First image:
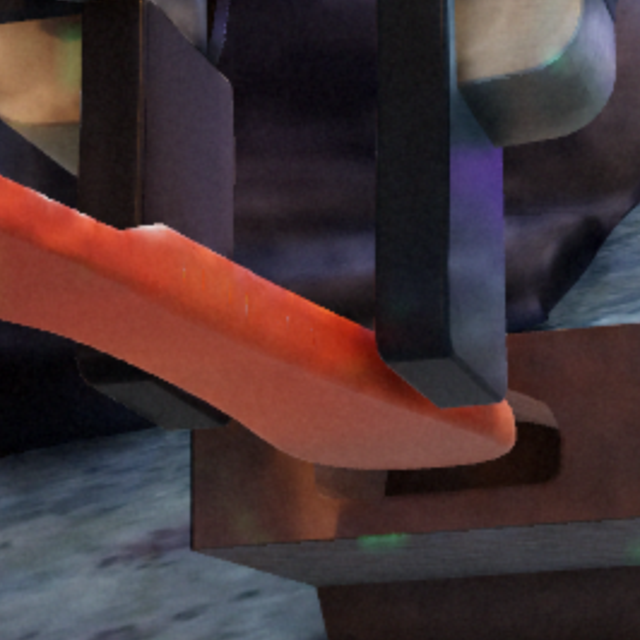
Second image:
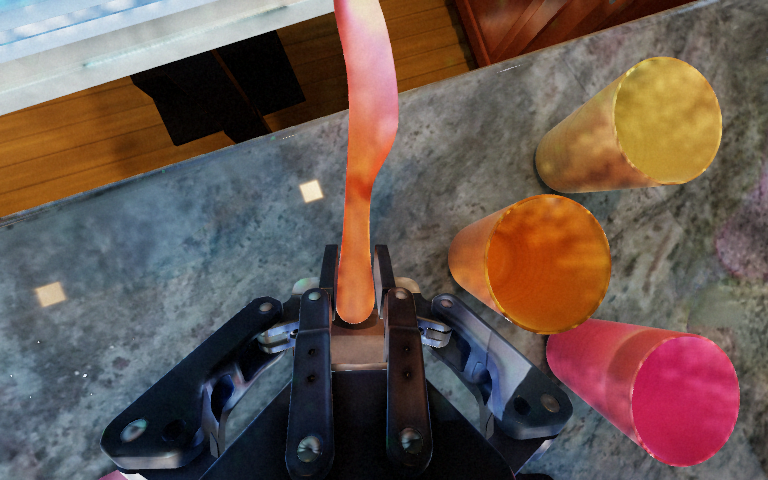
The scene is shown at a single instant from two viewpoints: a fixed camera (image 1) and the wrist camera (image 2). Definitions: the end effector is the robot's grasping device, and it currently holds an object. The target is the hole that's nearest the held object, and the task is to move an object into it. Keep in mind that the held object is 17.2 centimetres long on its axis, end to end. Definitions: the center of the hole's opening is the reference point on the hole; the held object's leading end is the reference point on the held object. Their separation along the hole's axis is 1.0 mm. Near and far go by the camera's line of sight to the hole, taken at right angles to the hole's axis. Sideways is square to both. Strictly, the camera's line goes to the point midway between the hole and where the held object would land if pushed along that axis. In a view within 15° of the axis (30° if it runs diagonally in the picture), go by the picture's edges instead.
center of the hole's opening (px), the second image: (354, 321)
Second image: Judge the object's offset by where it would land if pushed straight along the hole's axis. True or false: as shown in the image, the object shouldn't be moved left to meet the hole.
True
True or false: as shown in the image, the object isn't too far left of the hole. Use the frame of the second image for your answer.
False
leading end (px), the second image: (353, 320)
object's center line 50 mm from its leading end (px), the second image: (357, 253)
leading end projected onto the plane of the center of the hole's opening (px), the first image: (442, 435)
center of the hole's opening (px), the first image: (435, 435)
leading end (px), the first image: (439, 433)
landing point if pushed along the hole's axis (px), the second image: (353, 321)
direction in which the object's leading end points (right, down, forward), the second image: [-0.09, 0.88, 0.46]
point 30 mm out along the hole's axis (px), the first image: (343, 380)
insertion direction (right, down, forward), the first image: [0.19, 0.16, 0.97]
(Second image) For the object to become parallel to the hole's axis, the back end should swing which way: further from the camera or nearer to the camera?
nearer
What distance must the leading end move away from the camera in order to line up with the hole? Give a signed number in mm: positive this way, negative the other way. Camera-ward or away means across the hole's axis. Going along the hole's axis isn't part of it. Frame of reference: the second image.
0.0
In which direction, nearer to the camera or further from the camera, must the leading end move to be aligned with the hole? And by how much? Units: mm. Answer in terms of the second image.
0.0 mm
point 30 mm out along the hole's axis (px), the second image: (357, 285)
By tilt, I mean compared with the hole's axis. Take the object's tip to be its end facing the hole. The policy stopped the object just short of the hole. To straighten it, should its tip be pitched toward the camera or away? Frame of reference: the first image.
Its tip should be pitched toward the camera.
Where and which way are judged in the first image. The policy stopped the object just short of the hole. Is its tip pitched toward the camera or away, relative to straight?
Its tip is pitched away from the camera.
